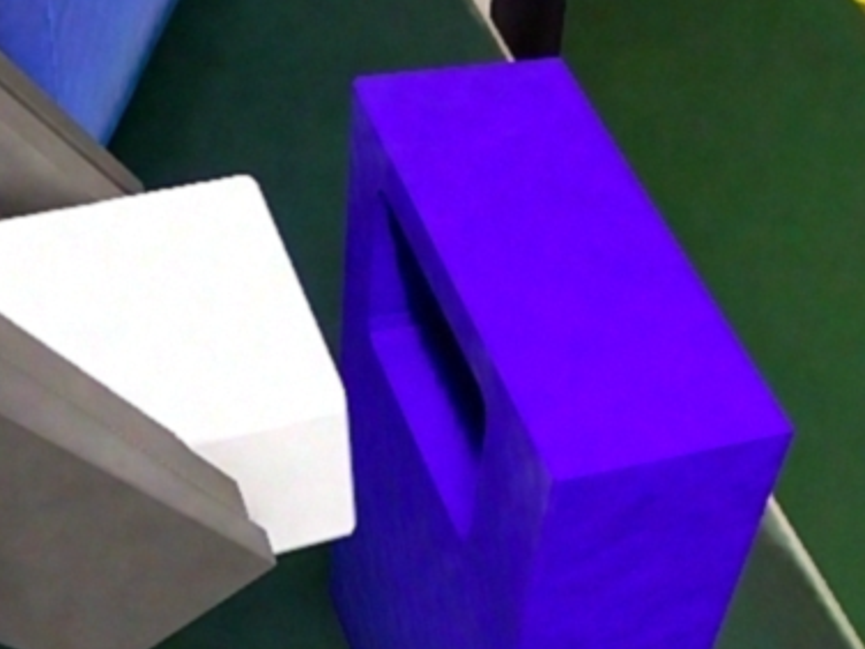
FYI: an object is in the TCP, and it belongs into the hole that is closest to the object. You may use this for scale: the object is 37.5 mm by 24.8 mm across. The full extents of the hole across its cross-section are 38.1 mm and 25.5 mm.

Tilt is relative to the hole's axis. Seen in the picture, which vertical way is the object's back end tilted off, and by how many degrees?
Down, 3°
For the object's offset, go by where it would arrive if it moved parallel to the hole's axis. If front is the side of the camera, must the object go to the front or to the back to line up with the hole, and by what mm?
To the back, 2.5 mm.
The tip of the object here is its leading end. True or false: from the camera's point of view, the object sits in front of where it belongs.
True
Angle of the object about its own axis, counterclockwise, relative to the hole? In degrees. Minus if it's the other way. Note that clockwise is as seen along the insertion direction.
1
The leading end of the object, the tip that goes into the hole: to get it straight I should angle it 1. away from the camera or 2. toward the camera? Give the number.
1
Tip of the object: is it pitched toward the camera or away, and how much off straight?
Toward, 4°
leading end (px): (305, 352)
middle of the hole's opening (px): (421, 365)
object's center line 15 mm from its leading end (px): (172, 382)
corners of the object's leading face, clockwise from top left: (250, 163), (348, 393), (359, 542), (270, 320)
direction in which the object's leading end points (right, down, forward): [0.91, -0.26, 0.31]
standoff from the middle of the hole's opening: 14.0 mm
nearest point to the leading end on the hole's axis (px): (306, 385)
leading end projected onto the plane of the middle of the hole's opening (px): (421, 333)
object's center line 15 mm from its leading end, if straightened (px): (171, 375)
